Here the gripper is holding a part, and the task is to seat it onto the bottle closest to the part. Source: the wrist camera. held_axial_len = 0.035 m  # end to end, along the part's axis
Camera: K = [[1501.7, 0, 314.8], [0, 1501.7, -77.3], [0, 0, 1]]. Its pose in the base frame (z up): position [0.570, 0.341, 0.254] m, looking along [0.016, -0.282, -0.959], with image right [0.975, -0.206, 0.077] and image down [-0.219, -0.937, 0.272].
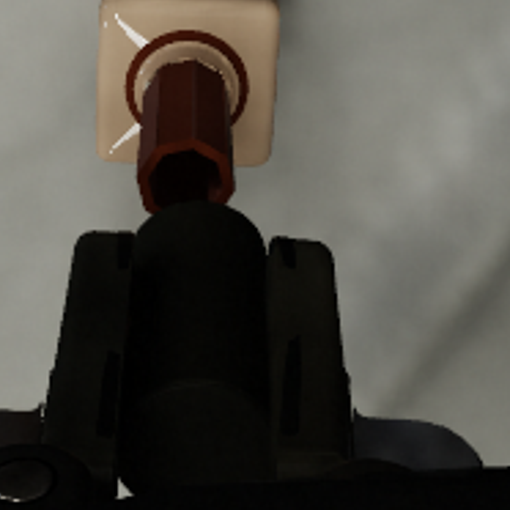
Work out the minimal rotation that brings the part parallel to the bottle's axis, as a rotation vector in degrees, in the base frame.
[-4, 2, 0]
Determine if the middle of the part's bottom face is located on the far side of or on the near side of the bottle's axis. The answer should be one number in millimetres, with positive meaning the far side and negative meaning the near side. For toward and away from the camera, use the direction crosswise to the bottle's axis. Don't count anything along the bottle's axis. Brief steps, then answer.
Leading end at (197,259), bottle at (185,183)
Gap along the axis ≈ 11.4 mm
Pushed straight on, it lands at (197,216)
Its miss has a component of 32.8 px to the far side
Scale that way ≈ 7.11 px/mm
Offset = 32.8 / 7.11 = 4.6 mm
Answer: 4.6
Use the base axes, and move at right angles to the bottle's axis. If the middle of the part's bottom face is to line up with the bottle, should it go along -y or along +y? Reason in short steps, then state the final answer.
Move right ≈ -1.5 mm, along [0.97, -0.23, 0.00]
Move to the far side ≈ -4.6 mm, along [-0.23, -0.97, 0.00]
y: -1.5 × -0.23 + -4.6 × -0.97 = 4.8 mm
Answer: +y
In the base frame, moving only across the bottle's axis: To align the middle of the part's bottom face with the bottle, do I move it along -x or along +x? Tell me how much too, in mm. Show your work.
Move right ≈ -1.5 mm, along [0.97, -0.23, 0.00]
Move to the far side ≈ -4.6 mm, along [-0.23, -0.97, 0.00]
x: -1.5 × 0.97 + -4.6 × -0.23 = -0.4 mm
Answer: -x, 0.4 mm
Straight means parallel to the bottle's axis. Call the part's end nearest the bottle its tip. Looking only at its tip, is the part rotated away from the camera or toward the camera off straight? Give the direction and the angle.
Toward the camera, 4°
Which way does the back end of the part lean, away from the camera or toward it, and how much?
Away from the camera, 4 degrees.
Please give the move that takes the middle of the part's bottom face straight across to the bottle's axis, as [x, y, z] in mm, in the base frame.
[-0.4, 4.8, 0.0]
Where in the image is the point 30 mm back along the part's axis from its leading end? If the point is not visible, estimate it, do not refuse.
(195,421)
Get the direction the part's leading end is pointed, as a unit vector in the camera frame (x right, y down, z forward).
[-0.07, -0.35, 0.94]
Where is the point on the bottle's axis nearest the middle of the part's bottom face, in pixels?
(185,225)
